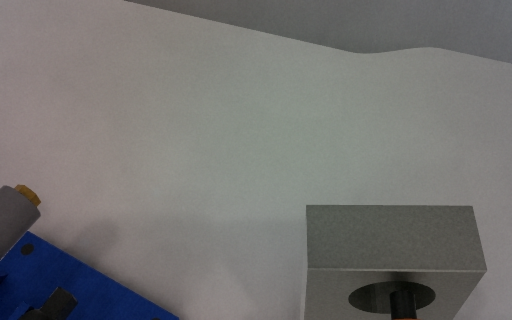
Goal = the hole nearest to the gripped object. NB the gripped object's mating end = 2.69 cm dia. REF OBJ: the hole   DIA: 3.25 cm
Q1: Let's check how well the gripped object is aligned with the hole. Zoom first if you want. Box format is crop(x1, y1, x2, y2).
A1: crop(310, 120, 510, 320)
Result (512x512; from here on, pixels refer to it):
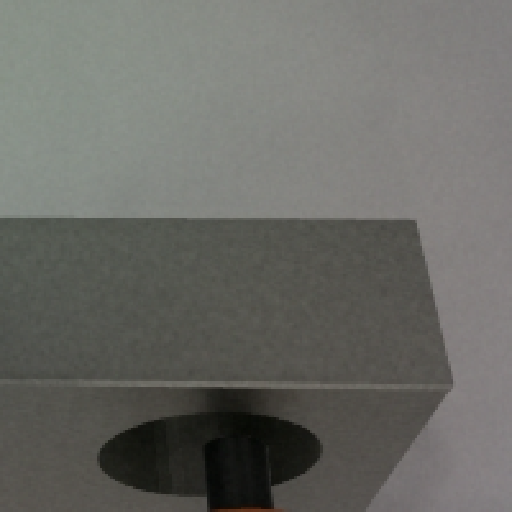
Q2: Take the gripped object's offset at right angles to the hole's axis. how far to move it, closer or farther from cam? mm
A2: farther, 8 mm
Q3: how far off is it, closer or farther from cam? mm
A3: closer, 8 mm
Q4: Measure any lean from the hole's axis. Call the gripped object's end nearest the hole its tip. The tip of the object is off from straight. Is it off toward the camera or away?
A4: toward
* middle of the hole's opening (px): (208, 456)
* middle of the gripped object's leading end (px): (234, 444)
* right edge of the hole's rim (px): (322, 449)
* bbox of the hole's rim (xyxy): [97, 412, 321, 496]
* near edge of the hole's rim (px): (202, 412)
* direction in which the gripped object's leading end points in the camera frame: [0.05, -0.83, 0.55]
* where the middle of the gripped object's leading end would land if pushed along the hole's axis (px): (233, 434)
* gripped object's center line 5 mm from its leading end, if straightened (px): (238, 478)
